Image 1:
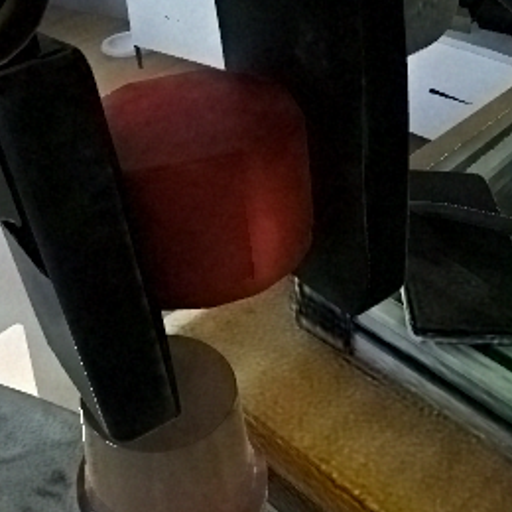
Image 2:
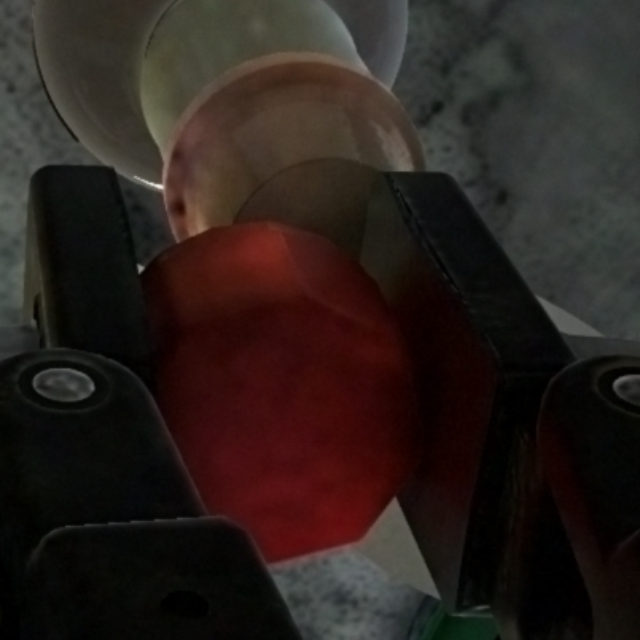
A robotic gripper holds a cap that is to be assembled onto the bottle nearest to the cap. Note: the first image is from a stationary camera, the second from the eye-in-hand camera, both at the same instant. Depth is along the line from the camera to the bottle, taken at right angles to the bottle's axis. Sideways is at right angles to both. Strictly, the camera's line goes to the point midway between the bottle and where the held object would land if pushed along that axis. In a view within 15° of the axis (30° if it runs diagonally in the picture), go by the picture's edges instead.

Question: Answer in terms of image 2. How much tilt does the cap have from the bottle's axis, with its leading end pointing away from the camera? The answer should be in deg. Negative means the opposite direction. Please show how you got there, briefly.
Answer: Leading end at (244, 352)
10 mm back along its center line: (263, 411)
If it were straight, that would be at (259, 401)
The difference has a component of 11.5 px away from the camera
At about 11.21 px/mm, that's 11.5 / 11.21 = 1.0 mm
Its rear end leans asin(1.0 / 10) = 6° that way, so its leading end points toward the camera
Final answer: -6
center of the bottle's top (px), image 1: (157, 388)
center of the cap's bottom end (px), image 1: (198, 237)
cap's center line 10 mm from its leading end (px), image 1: (182, 154)
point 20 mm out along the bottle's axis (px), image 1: (136, 247)
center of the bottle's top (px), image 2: (325, 252)
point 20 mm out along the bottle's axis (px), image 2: (364, 338)
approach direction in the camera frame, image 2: [0.04, -0.37, 0.93]
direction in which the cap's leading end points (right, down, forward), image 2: [-0.01, -0.46, 0.89]
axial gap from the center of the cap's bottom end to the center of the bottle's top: 15.0 mm
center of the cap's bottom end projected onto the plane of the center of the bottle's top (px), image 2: (225, 287)
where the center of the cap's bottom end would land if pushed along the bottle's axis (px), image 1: (205, 337)

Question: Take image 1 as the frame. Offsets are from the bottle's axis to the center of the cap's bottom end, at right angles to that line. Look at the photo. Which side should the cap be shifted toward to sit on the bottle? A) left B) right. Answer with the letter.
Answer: A
